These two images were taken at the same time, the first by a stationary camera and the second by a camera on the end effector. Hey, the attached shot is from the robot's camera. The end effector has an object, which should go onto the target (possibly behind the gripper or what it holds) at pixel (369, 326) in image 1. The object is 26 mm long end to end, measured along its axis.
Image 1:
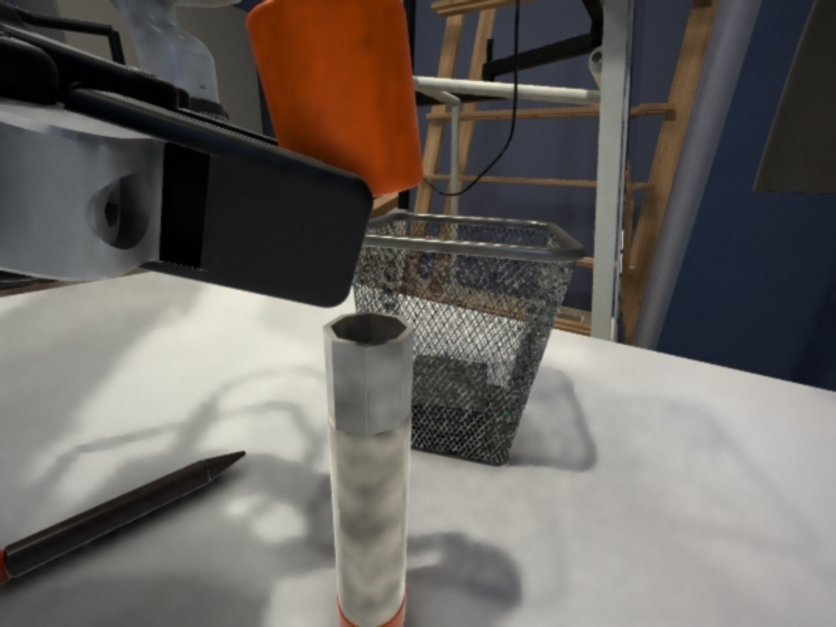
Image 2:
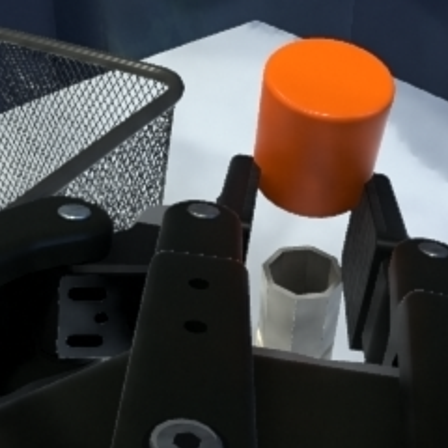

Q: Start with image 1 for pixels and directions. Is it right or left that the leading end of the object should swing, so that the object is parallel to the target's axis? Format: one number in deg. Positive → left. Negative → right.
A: 10
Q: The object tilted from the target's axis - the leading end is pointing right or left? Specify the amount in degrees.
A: 10° right
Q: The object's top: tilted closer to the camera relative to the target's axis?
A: Yes
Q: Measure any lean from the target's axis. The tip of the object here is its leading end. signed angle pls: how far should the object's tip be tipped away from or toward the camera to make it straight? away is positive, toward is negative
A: -5°
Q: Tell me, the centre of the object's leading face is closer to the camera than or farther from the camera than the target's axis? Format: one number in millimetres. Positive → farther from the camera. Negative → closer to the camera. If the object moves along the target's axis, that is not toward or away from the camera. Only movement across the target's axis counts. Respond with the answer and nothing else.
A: 0
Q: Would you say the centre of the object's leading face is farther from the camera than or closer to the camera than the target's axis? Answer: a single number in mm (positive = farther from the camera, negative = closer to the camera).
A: 0
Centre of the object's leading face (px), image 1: [359, 190]
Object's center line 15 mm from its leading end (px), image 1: [342, 98]
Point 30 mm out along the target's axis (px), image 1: [368, 176]
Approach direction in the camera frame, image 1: [-0.04, 0.94, 0.35]
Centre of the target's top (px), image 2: [303, 271]
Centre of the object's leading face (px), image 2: [310, 176]
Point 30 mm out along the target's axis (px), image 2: [314, 161]
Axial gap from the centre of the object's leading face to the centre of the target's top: 27 mm
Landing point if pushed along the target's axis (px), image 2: [300, 275]
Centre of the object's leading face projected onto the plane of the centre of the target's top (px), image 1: [361, 326]
